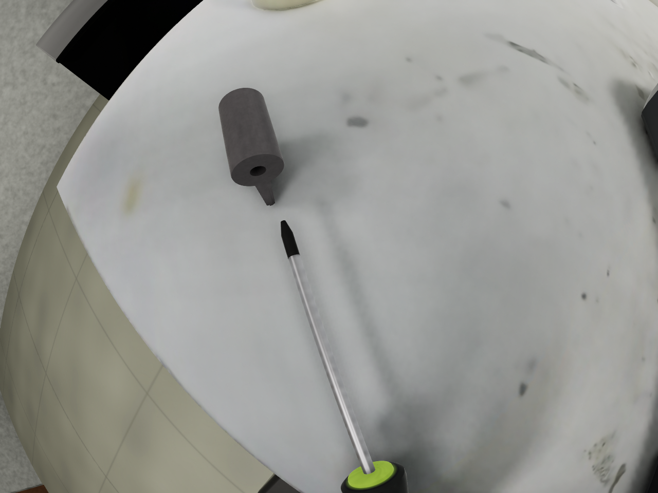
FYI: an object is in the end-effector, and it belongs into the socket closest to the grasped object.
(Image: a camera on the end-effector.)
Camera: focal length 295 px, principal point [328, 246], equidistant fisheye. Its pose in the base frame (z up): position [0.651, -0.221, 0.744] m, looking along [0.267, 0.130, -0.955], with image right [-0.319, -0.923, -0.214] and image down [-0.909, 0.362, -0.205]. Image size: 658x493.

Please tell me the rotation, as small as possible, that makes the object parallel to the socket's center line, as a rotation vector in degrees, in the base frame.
[0, -1, 0]
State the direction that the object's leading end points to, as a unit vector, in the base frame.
[1.00, 0.01, -0.01]
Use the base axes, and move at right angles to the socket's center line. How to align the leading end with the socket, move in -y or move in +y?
+y
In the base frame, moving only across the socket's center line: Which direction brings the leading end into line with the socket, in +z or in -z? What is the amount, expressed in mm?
+z, 5 mm
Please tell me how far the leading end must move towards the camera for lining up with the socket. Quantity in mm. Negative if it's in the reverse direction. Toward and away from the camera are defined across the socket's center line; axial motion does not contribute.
5
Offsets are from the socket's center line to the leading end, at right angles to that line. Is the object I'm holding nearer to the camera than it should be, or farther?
It's farther than it should be.
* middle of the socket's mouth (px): [258, 171]
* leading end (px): [282, 220]
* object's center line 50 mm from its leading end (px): [325, 351]
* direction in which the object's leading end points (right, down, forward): [-0.32, -0.90, 0.28]
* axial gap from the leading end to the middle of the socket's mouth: 21 mm
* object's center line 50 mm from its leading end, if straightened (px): [324, 351]
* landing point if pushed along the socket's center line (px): [269, 174]
